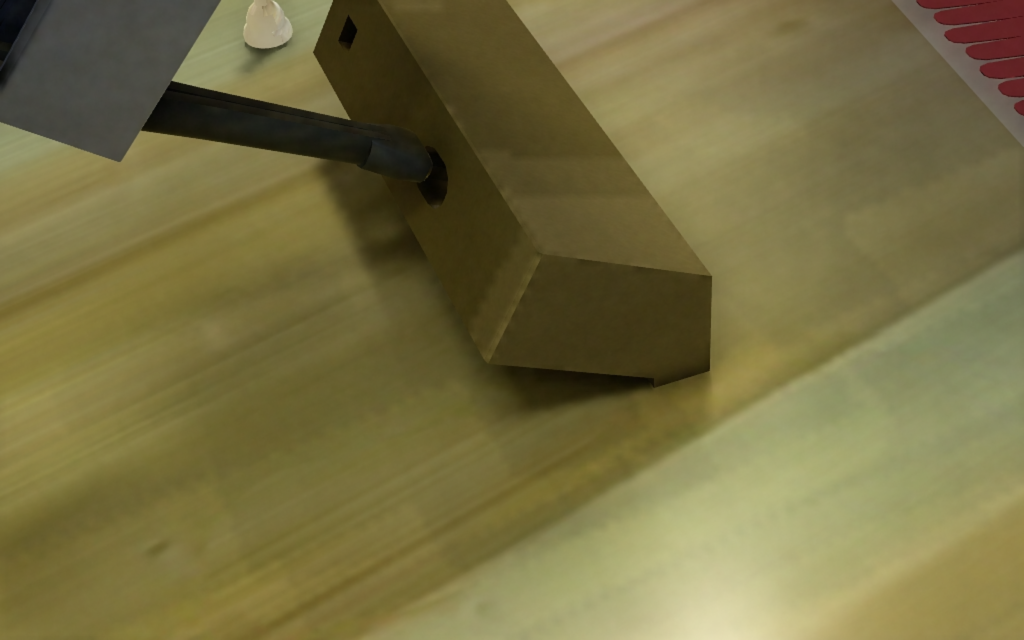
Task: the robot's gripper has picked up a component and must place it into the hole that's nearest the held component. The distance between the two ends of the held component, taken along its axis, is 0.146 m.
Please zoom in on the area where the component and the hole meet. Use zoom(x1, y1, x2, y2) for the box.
zoom(200, 10, 490, 300)
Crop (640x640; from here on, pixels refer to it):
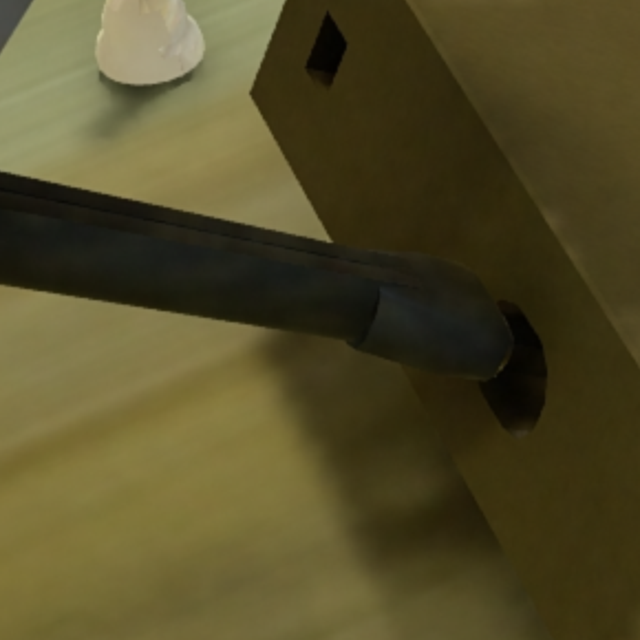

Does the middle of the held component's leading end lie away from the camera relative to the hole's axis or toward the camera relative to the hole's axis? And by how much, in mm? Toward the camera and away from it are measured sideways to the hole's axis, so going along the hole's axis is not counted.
toward, 0.6 mm

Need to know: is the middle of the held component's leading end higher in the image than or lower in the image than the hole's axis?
higher

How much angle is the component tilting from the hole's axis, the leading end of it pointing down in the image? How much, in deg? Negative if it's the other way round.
1
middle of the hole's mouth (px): [510, 366]
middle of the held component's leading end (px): [490, 324]
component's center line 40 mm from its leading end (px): [52, 245]
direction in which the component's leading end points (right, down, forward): [0.84, 0.10, 0.54]
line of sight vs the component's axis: 61°
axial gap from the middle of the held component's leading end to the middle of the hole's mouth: 2.9 mm
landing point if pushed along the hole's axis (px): [519, 329]
